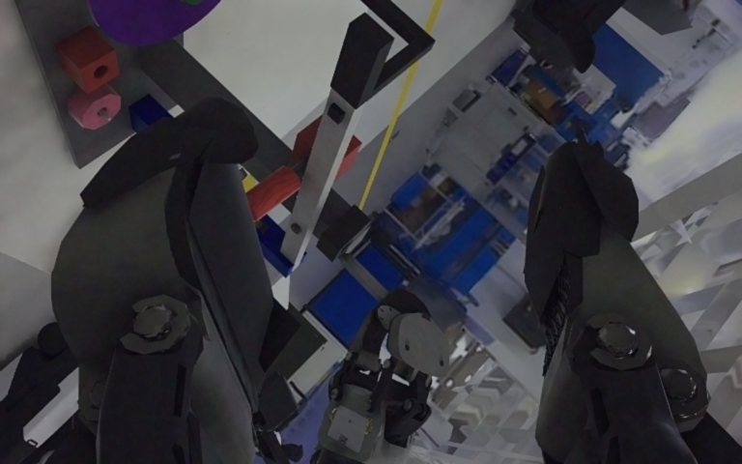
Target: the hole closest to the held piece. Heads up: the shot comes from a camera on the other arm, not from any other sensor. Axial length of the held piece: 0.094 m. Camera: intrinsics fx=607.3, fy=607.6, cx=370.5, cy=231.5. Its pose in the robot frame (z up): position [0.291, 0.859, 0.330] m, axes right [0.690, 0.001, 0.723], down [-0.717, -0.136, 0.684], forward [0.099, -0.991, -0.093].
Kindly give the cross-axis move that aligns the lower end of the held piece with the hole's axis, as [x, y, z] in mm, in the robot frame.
[8.0, 4.9, 0.0]
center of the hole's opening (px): (346, 246)
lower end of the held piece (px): (342, 255)

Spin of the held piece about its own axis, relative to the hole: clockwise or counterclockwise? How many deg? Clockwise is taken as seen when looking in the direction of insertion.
Unclear from this view: probably between 17° clockwise and 28° counterclockwise. I'd look again from closer, or from another side.

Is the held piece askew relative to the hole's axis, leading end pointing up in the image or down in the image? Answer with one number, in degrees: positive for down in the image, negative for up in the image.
-1

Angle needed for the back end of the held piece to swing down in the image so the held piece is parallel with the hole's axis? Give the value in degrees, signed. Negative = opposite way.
-1

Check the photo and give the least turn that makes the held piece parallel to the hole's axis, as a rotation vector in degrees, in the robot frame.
[1, 1, 0]
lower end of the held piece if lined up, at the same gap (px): (348, 248)
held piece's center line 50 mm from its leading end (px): (384, 297)
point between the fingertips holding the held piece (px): (404, 306)

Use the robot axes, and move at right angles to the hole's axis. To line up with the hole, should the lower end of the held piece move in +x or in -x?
+x
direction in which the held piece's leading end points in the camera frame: [-0.71, -0.70, 0.12]

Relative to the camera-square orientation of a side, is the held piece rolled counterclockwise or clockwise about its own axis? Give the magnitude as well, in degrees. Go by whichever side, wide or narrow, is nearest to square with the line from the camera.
Hard to tell from this view: somewhere between 63° clockwise and 19° clockwise. A closer look or another angle would help.

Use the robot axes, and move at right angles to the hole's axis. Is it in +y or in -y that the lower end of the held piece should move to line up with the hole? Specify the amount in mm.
Hard to tell from this view: probably between 9.0 mm -y and 21.0 mm +y. A closer look or another angle would help.
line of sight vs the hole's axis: 84°
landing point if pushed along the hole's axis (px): (340, 253)
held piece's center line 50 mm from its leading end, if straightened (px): (385, 296)
